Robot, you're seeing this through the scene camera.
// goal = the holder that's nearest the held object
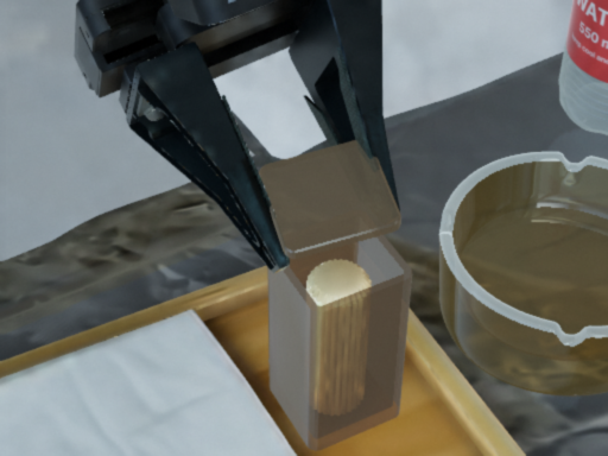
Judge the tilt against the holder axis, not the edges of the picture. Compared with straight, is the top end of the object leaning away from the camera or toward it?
Toward
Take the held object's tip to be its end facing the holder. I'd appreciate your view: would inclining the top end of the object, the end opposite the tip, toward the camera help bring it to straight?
No
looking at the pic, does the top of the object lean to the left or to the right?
left
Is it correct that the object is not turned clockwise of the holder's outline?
No
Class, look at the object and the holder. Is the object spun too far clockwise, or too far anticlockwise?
clockwise
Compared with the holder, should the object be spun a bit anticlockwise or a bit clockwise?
anticlockwise
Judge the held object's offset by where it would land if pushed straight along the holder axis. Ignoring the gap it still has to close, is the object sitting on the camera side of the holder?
Yes
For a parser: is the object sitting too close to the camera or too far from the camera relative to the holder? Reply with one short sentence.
It is too close to the camera.
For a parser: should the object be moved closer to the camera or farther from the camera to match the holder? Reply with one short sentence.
It should be moved farther from the camera.
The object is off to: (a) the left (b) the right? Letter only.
a
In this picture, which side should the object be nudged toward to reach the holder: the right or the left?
It should be nudged toward the right.
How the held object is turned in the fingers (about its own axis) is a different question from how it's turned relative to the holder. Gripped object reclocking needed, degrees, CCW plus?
+12°
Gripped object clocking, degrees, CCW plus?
-12°
